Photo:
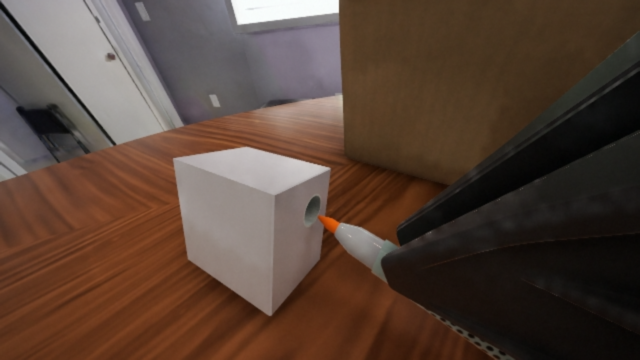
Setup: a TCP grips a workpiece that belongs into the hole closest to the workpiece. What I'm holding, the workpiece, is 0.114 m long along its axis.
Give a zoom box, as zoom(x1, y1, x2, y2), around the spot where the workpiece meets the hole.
zoom(270, 150, 390, 270)
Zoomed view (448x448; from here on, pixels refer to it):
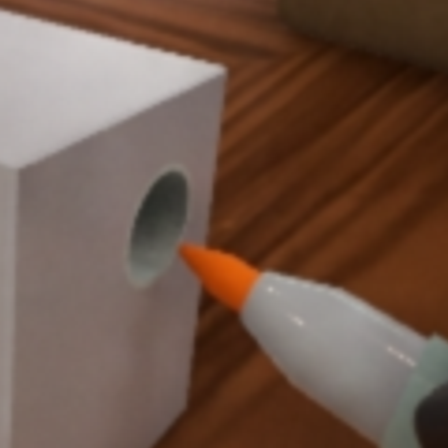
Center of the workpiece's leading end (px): [178, 246]
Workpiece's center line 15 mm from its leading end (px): [303, 327]
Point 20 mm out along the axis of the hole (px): [343, 292]
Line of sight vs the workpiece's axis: 72 degrees
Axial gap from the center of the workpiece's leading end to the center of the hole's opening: 2.4 mm
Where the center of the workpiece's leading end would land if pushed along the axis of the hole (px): [158, 238]

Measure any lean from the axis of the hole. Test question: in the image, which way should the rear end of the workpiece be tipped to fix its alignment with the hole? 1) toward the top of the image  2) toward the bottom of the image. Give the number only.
1

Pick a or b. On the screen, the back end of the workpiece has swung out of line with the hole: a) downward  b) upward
a

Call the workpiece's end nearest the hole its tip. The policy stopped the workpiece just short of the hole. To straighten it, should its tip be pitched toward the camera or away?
Its tip should be pitched away from the camera.
